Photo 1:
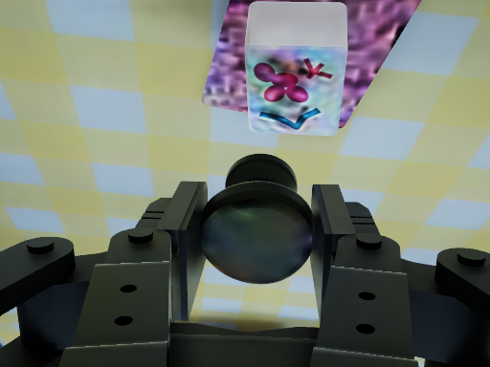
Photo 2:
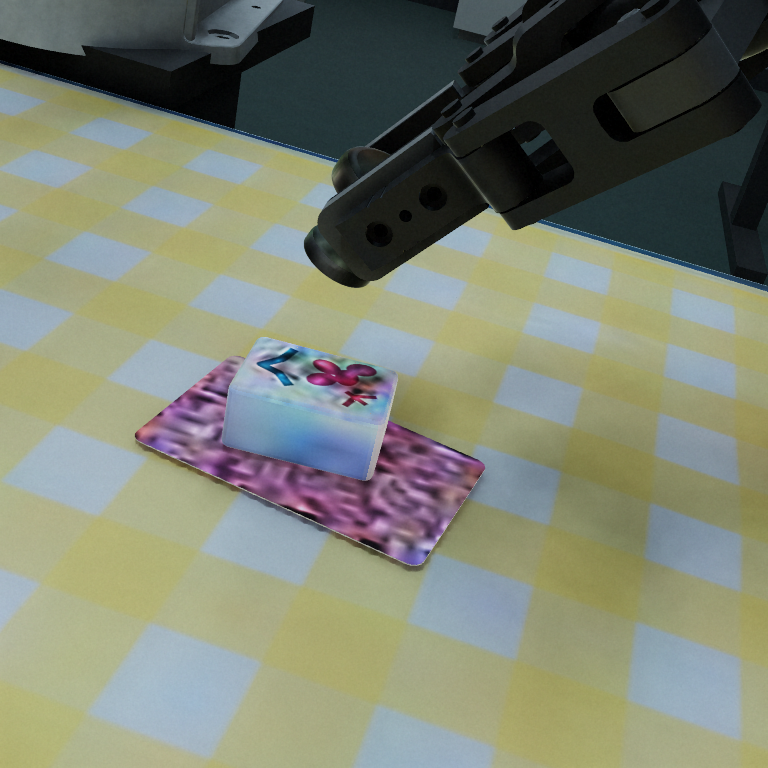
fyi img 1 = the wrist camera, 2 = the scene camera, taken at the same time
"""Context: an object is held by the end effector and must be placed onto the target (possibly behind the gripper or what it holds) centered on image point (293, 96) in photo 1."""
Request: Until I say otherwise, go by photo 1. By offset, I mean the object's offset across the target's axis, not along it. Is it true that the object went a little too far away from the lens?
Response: Yes
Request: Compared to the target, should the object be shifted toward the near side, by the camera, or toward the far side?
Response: Toward the near side, 2.4 mm.
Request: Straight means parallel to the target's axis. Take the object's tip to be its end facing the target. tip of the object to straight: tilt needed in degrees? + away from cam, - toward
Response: -23°
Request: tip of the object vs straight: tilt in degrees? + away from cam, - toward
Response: +23°
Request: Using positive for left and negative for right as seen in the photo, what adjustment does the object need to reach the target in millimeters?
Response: -8.2 mm
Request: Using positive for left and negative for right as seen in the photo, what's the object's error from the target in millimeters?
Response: +8.2 mm
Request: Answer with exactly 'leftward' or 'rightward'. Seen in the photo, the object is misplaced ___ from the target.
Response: leftward
